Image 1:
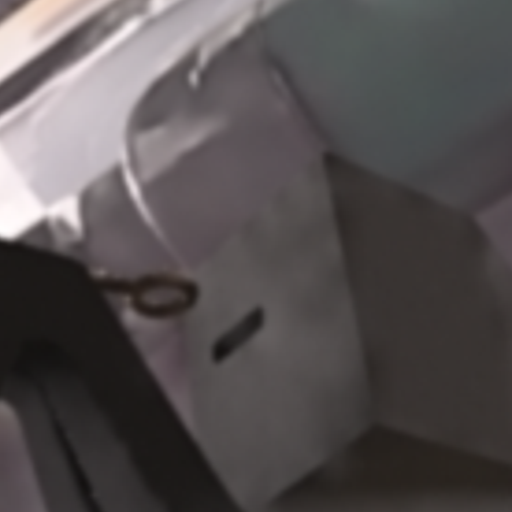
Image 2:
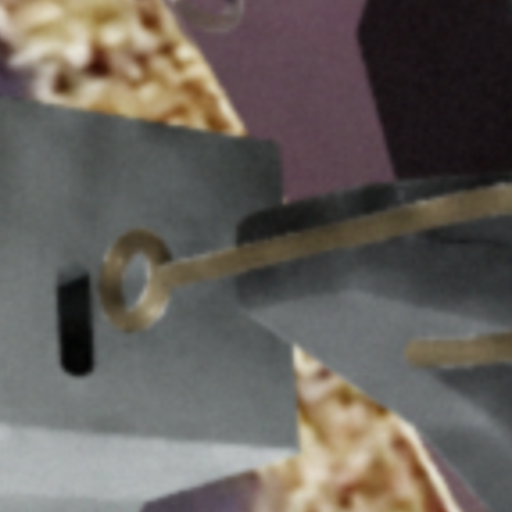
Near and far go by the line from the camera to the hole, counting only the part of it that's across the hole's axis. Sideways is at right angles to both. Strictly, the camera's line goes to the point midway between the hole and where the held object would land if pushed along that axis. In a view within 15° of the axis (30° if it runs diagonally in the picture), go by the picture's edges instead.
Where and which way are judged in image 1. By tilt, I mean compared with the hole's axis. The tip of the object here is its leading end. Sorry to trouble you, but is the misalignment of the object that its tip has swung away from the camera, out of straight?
No
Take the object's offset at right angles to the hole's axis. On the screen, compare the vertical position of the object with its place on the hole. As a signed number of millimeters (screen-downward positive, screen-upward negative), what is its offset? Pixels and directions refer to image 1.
-2 mm
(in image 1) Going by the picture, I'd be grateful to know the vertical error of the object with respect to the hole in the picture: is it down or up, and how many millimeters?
Up, 2 mm
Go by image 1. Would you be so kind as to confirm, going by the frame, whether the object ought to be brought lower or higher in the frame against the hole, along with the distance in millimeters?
Lower, 2 mm
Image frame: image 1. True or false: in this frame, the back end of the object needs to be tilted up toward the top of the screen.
True
